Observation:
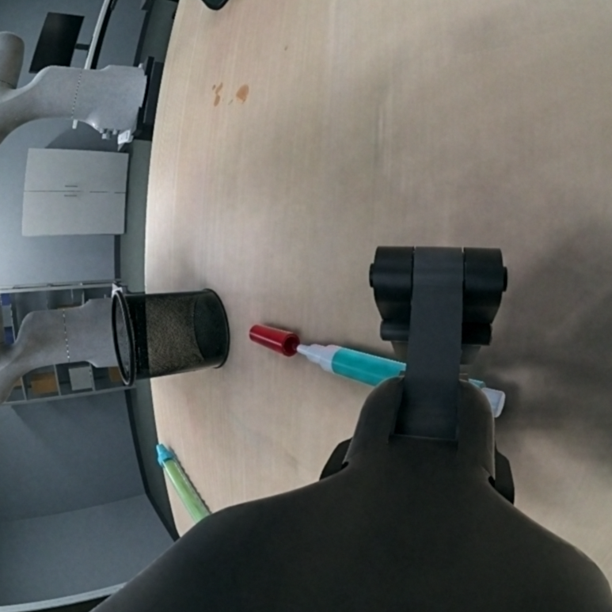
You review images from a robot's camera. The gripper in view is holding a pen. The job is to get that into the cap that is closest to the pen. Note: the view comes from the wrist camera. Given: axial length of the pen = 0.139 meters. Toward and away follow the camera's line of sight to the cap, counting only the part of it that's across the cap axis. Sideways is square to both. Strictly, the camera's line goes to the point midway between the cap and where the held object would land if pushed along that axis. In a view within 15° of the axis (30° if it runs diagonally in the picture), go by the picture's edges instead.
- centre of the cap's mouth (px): (291, 345)
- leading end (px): (293, 346)
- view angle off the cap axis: 42°
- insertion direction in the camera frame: [-0.68, -0.08, 0.73]
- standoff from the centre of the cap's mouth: 4.5 mm
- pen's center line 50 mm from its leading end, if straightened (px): (349, 364)
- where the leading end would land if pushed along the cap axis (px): (288, 344)

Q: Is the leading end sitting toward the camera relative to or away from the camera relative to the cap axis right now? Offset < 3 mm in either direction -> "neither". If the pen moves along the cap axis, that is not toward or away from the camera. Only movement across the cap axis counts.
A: neither
